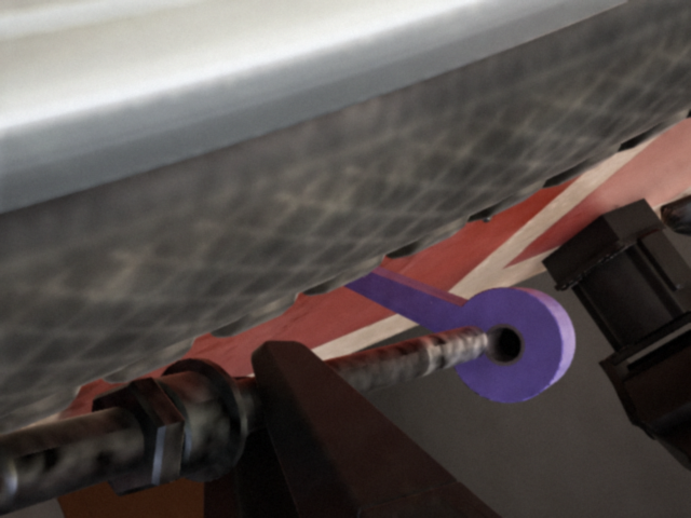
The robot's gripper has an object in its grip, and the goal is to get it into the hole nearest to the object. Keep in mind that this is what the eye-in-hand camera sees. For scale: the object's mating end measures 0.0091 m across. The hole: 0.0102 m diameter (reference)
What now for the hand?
Tilt the object's tail end 8° right and 3° toward the top of the picture, pivoting on its leading end. Move the object 4.5 mm right and 1.9 mm toward the bottom of the picture. Then guide it straight in.
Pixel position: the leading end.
(474,341)
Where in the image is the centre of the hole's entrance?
(503,344)
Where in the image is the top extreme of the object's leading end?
(473,325)
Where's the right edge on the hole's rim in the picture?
(521,345)
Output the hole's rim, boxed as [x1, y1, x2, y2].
[486, 327, 520, 362]
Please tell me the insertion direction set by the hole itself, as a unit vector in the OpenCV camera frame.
[0.42, 0.04, 0.90]
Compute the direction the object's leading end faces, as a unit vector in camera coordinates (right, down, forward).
[0.54, -0.01, 0.84]
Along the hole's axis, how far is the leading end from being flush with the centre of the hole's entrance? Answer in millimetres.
Hard to tell from nearly end-on: roughly 12 to 35 mm. A side view would help.
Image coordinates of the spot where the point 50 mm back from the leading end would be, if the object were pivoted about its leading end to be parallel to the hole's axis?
(413,355)
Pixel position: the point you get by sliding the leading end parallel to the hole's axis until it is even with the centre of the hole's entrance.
(488,338)
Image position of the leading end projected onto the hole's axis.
(490,348)
